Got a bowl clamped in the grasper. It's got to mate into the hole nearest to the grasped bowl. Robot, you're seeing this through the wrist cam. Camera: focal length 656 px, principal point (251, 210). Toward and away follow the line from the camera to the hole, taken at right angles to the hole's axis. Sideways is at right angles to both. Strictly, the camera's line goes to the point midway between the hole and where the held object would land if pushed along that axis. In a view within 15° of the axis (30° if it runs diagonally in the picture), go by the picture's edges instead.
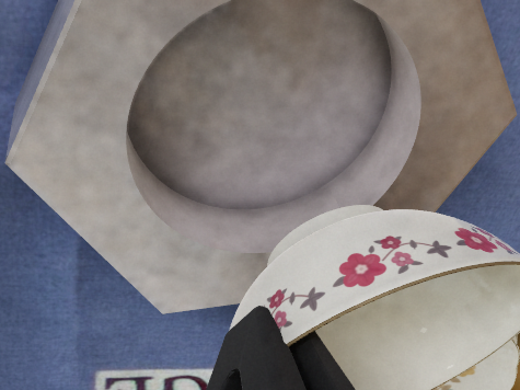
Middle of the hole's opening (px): (278, 138)
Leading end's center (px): (329, 246)
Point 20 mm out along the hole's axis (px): (296, 178)
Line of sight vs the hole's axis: 34 deg
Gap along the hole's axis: 14.9 mm
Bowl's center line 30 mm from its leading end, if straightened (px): (363, 322)
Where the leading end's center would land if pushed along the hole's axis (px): (314, 215)
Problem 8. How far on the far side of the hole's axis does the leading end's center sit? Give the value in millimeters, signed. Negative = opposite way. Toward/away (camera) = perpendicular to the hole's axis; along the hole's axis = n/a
31.6
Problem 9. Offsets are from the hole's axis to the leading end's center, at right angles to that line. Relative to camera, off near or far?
Far
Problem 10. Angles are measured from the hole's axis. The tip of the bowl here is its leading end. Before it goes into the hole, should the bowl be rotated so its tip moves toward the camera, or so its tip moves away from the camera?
It should be rotated so its tip moves away from the camera.
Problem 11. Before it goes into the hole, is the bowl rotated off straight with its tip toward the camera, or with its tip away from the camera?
It's rotated with its tip toward the camera.
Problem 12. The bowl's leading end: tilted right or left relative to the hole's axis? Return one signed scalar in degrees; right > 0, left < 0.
-2
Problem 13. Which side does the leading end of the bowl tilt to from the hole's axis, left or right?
Left
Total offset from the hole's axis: 31.6 mm
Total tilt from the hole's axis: 19 deg
